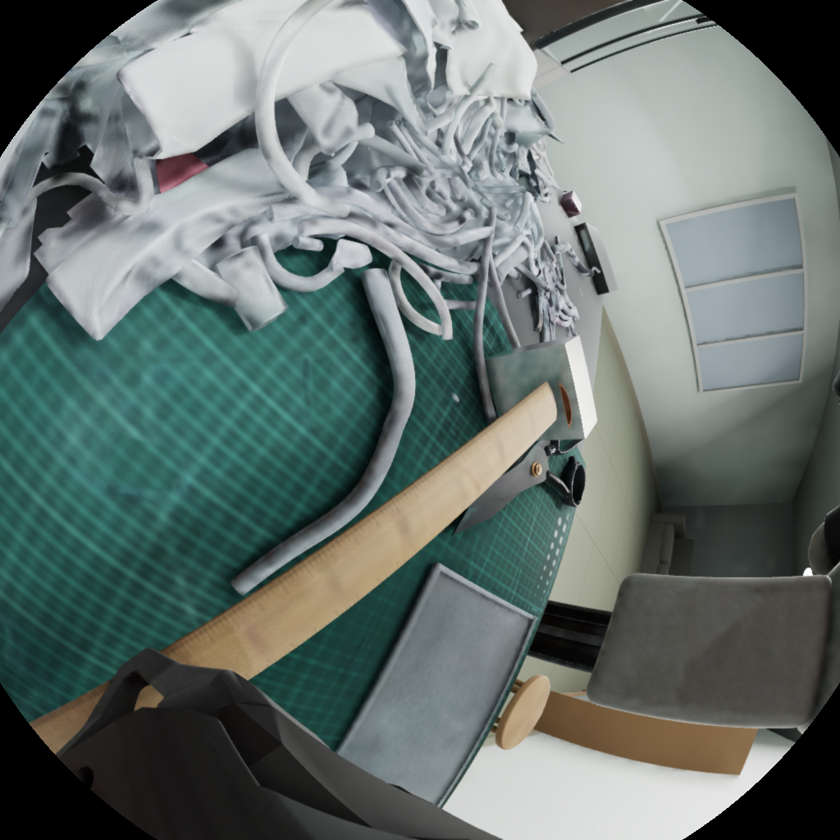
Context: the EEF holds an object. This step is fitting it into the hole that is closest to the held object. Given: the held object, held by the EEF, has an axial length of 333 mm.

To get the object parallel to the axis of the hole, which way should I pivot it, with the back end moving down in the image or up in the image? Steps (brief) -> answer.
Leading end at [552, 400]
50 mm back along its center line: [514, 435]
If it were straight, that would be at [518, 431]
The difference has a component of 4.9 px down in the image
At about 1.65 px/mm, that's 4.9 / 1.65 = 3.0 mm
Its back end leans asin(3.0 / 50) = 3° that way, so its leading end points up in the image
=> Up

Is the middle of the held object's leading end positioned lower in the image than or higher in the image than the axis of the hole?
Higher

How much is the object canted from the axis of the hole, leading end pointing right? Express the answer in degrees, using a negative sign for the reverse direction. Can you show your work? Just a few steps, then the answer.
Leading end at [552, 400]
50 mm back along its center line: [514, 435]
If it were straight, that would be at [518, 431]
The difference has a component of 2.7 px left
At about 1.78 px/mm, that's 2.7 / 1.78 = 1.5 mm
Its back end leans asin(1.5 / 50) = 2° that way, so its leading end points right
=> +2

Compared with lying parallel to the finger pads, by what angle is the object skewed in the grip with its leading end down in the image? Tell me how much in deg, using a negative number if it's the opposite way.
+1
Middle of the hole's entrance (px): [567, 405]
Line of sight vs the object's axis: 33°
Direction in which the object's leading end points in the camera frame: [0.68, -0.41, 0.60]
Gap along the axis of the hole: 18.5 mm
